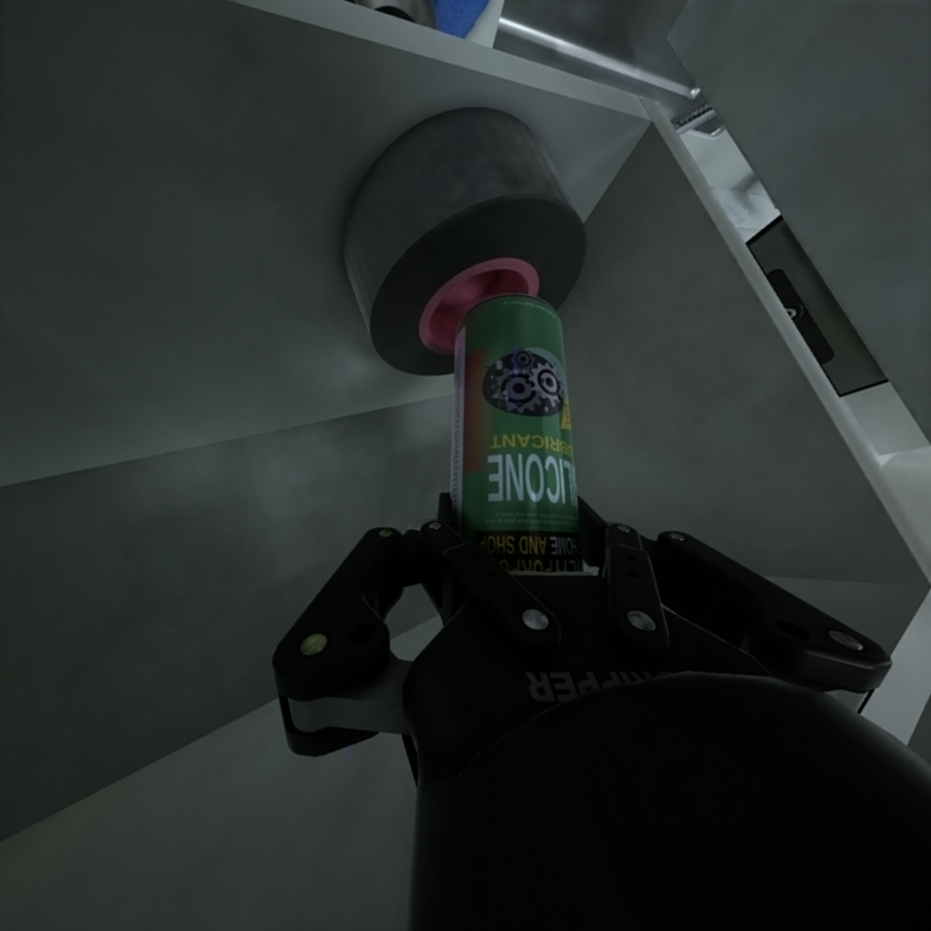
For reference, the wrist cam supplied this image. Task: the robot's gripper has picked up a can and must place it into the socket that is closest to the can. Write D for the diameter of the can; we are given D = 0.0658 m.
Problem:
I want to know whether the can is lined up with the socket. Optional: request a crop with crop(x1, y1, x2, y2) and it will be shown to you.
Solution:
crop(240, 220, 740, 720)
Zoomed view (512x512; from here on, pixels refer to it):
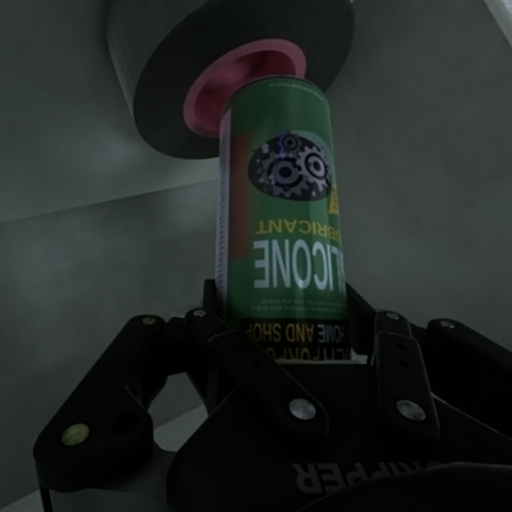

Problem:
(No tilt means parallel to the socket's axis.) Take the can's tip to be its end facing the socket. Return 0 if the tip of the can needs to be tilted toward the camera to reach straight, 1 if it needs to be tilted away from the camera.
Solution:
0

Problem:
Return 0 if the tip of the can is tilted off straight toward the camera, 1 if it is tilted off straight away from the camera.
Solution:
1

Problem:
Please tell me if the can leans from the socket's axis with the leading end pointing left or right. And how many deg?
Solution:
18° right

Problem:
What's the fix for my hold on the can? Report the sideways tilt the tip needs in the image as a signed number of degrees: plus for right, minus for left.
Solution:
-18°

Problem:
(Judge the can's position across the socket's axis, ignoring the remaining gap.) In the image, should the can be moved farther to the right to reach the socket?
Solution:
No

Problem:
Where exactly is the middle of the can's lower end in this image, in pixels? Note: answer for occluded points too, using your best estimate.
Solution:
(273, 117)

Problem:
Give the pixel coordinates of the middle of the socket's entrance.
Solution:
(244, 97)

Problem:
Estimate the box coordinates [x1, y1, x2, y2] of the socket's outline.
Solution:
[193, 50, 295, 132]

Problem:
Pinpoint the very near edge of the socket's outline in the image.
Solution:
(227, 63)

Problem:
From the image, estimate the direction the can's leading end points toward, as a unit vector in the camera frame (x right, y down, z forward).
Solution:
[0.02, -0.96, 0.28]

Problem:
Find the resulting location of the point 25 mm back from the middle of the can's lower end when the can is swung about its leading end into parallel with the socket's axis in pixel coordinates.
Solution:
(288, 152)
